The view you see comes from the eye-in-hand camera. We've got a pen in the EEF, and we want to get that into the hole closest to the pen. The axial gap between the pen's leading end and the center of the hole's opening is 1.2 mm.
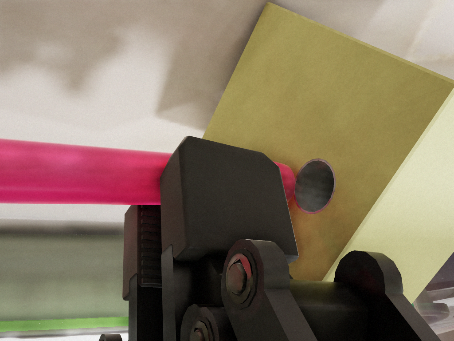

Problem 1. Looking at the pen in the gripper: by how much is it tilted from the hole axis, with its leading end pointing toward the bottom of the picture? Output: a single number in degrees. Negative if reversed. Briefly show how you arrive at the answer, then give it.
Leading end at x=286, y=184
30 mm back along its center line: x=147, y=177
If it were straight, that would be at x=151, y=151
The difference has a component of 26.7 px toward the bottom of the picture
At about 6.13 px/mm, that's 26.7 / 6.13 = 4.4 mm
Its back end leans asin(4.4 / 30) = 8° that way, so its leading end points toward the top of the picture
=> -8
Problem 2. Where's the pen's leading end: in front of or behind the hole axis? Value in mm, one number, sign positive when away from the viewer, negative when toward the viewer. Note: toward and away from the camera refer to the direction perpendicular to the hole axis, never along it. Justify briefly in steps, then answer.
Leading end at x=286, y=184, hole at x=313, y=186
Gap along the axis ≈ 1.2 mm
Pushed straight in, it lands at x=290, y=185
Its miss has a component of 22.3 px away from the viewer
Scale that way ≈ 3.55 px/mm
Offset = 22.3 / 3.55 = 6.3 mm
=> 6.3
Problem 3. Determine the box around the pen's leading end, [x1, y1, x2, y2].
[273, 164, 300, 204]
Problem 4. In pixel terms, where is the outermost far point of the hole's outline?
x=295, y=181
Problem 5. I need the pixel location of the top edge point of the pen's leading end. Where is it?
x=289, y=164
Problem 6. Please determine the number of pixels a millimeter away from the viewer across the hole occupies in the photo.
3.8
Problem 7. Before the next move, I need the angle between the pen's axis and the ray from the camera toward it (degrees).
49°
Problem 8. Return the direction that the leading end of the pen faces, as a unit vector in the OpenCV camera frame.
[0.84, 0.05, 0.54]
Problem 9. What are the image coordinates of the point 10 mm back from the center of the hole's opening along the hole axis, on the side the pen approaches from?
x=274, y=176
